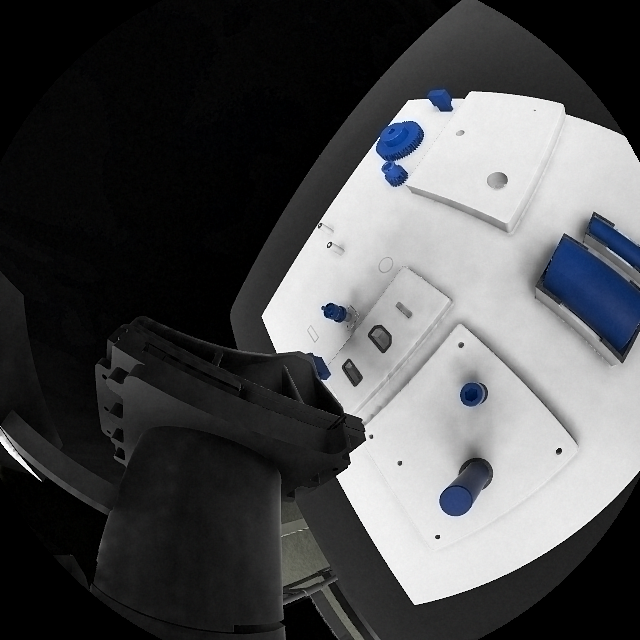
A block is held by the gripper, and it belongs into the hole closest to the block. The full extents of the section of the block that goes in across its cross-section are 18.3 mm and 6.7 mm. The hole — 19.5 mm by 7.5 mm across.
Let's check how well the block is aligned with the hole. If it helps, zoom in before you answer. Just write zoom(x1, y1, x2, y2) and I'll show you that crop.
zoom(300, 310, 400, 410)
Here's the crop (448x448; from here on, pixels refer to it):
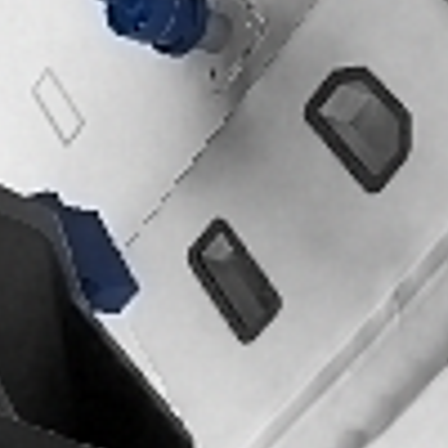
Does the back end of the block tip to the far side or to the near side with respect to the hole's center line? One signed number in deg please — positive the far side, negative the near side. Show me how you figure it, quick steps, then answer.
If it were straight, the block would be seen about 47° from end-on
It's seen about 47° from end-on
Its back end leans 47 - 47 = 0°
Answer: 0
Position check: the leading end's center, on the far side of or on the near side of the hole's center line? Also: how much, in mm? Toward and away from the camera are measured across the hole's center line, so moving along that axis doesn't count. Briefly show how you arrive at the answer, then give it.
Leading end at [107, 261], hole at [232, 279]
Gap along the axis ≈ 21.9 mm
Pushed straight in, it lands at [192, 274]
Its miss has a component of 40.0 px to the far side
Scale that way ≈ 4.09 px/mm
Offset = 40.0 / 4.09 = 9.8 mm
Answer: Far side, 9.8 mm
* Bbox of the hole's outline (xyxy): [194, 227, 272, 333]
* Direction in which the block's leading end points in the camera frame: [0.73, 0.23, 0.64]
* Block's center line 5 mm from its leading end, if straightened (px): [85, 258]
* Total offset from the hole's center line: 9.8 mm
